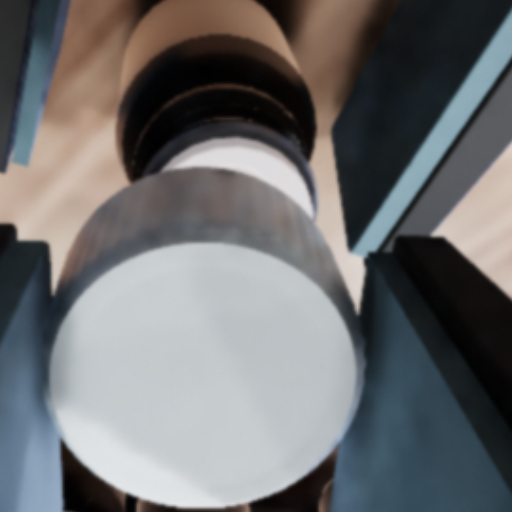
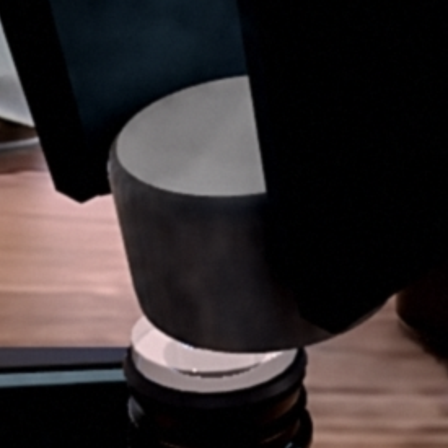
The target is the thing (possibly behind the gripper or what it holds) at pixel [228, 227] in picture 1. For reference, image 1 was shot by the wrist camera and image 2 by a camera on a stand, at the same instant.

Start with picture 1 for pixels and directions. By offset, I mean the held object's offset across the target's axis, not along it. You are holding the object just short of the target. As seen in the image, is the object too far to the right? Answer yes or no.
No
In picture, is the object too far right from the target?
No
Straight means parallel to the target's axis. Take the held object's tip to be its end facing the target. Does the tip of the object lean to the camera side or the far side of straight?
It leans to the far side, by 9.1°.
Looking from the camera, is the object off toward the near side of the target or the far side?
Far side
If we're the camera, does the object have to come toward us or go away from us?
toward us
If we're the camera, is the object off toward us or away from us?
away from us
